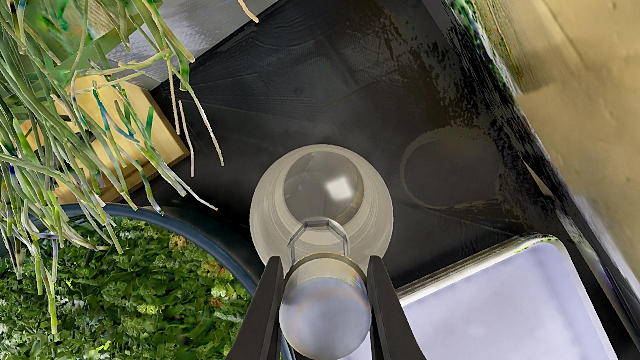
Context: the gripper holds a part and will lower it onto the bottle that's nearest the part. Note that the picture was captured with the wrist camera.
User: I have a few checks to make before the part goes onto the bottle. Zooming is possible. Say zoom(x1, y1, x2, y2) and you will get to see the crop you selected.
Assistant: zoom(220, 150, 430, 360)
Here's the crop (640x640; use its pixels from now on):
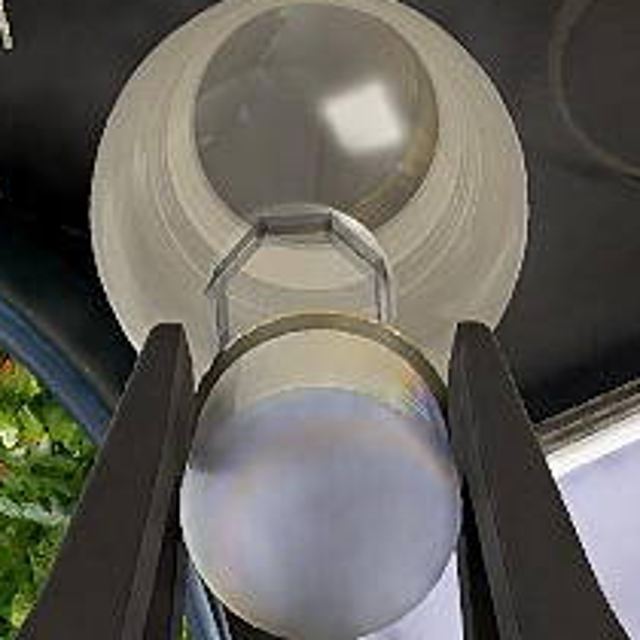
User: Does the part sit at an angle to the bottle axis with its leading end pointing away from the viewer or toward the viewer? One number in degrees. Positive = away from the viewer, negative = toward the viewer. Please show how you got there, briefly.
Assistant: If it were straight, the part would be seen about 21° from end-on
It's seen about 25° from end-on
Its tail end leans 25 - 21 = 4° away from the viewer, so its leading end points toward the viewer
=> -4
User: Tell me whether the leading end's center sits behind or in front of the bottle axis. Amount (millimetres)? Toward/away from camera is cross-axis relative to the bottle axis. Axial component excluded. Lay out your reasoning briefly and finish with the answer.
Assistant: Leading end at (321,439), bottle at (298,326)
Gap along the axis ≈ 9.0 mm
Pushed straight on, it lands at (321,412)
Its miss has a component of 85.1 px away from the viewer
Scale that way ≈ 7.63 px/mm
Offset = 85.1 / 7.63 = 11.2 mm
=> 11.2 mm behind
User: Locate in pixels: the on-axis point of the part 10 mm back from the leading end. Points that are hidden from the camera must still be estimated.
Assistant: (320,480)
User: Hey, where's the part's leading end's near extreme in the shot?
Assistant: (326,308)
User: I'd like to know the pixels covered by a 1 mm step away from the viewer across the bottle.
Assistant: 7.7
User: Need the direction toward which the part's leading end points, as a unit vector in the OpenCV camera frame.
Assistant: [0.02, -0.13, 0.99]
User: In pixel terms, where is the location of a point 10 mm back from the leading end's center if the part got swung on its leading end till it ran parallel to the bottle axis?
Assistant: (321,474)
